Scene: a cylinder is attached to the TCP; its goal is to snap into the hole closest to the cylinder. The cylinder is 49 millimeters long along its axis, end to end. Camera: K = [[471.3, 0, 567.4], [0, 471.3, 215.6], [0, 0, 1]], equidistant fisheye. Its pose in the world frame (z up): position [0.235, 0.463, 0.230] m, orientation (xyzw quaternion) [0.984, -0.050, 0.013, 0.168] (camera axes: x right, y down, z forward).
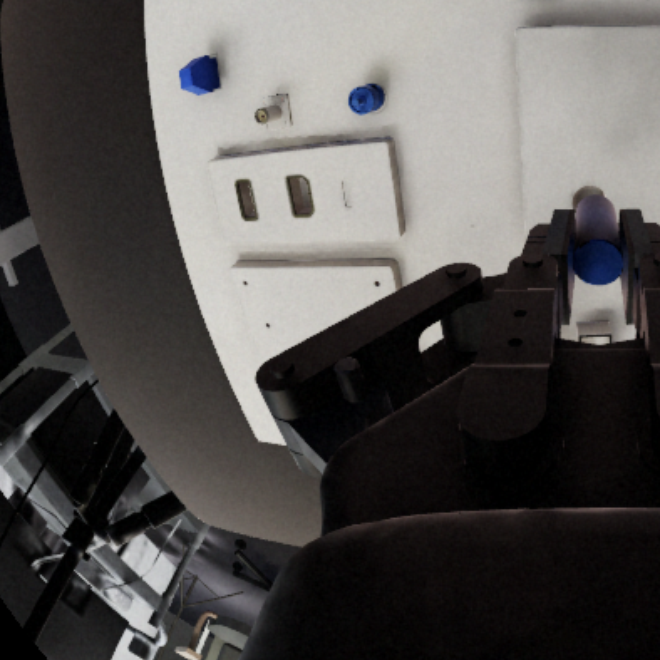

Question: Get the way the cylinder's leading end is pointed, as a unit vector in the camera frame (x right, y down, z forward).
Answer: [0.04, -0.31, 0.95]
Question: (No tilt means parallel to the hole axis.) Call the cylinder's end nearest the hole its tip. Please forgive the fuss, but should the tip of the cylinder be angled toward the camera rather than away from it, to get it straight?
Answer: Yes
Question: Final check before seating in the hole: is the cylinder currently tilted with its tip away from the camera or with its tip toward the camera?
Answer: It is tilted with its tip 2.3° away from the camera.
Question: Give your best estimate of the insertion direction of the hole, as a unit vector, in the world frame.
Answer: [0.00, 0.00, -1.00]
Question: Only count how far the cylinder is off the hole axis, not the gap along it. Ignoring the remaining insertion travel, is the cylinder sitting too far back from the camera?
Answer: No.
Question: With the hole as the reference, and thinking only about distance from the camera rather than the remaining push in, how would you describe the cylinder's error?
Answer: Closer to the camera than the target
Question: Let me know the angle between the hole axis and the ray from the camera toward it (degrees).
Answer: 18.4
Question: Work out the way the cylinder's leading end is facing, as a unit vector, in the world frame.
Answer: [0.08, -0.03, -1.00]
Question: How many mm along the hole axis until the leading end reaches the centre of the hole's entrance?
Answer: 32.6 mm
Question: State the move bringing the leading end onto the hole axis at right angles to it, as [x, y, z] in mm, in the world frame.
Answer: [-0.2, -6.3, 0.0]
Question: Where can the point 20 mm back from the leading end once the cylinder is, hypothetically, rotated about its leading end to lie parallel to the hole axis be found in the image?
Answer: (601, 231)
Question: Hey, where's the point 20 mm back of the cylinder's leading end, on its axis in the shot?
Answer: (596, 230)
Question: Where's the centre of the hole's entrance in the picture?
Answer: (589, 203)
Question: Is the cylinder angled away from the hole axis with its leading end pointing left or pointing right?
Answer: Right
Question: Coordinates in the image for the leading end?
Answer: (595, 213)
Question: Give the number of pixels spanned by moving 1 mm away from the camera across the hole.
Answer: 2.0
